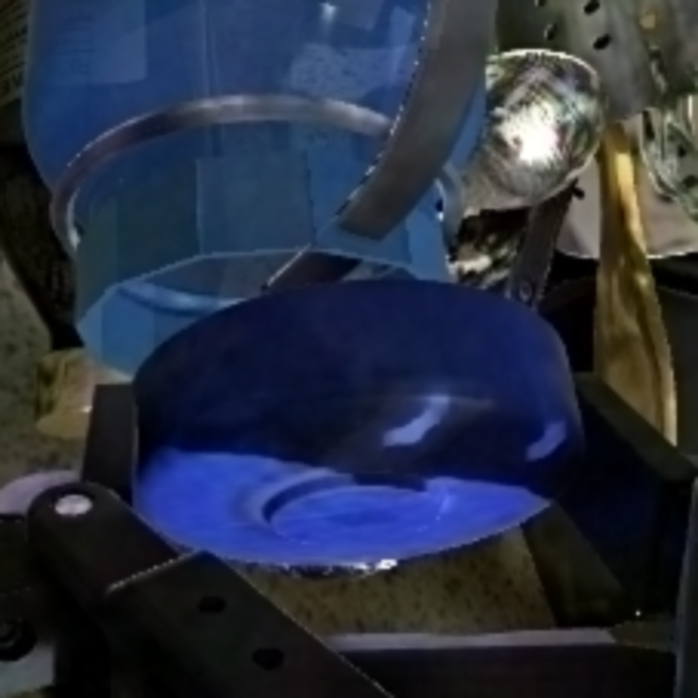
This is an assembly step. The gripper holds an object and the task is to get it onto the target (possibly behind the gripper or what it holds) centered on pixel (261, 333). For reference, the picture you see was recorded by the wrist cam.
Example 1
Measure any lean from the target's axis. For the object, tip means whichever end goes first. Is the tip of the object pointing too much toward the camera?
No
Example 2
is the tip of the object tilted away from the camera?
yes
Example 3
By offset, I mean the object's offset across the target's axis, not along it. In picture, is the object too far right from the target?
Yes
